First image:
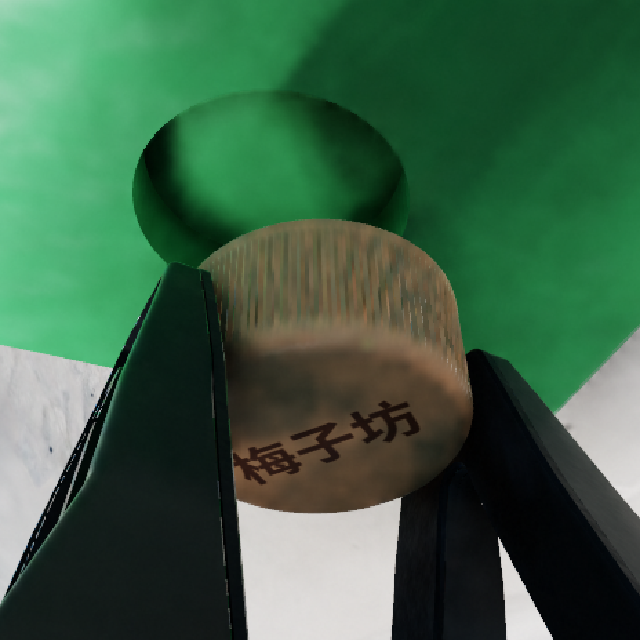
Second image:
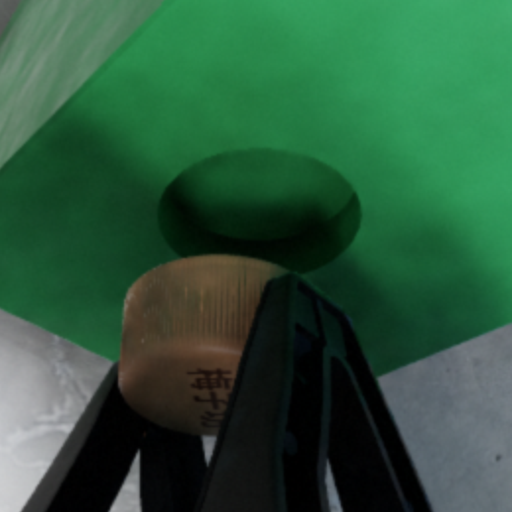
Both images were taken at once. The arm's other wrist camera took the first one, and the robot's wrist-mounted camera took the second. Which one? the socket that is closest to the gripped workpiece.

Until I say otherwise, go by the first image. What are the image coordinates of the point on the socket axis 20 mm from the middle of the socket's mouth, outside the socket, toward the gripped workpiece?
(266, 337)
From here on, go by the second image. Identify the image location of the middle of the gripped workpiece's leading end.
(220, 311)
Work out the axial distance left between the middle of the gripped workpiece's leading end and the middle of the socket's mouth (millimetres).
15.3 mm
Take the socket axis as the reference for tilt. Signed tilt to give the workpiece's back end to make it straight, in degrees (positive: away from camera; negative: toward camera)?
-2°
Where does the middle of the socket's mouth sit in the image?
(257, 221)
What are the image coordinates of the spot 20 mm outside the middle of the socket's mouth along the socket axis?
(254, 325)
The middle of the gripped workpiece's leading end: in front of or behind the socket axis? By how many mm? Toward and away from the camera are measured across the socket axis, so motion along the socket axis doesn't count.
behind, 3.6 mm
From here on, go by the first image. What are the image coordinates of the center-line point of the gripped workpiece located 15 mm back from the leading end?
(322, 438)
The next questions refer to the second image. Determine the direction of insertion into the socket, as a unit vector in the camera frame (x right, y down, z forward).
[0.10, -0.84, 0.53]
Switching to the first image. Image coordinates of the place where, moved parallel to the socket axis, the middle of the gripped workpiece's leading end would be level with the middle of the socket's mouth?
(317, 230)
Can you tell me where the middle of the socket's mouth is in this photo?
(272, 209)
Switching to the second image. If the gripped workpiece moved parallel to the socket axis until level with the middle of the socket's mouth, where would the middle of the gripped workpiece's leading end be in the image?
(225, 234)
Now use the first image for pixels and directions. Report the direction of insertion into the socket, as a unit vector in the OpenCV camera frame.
[-0.03, -0.73, 0.68]
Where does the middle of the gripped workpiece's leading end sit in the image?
(318, 324)
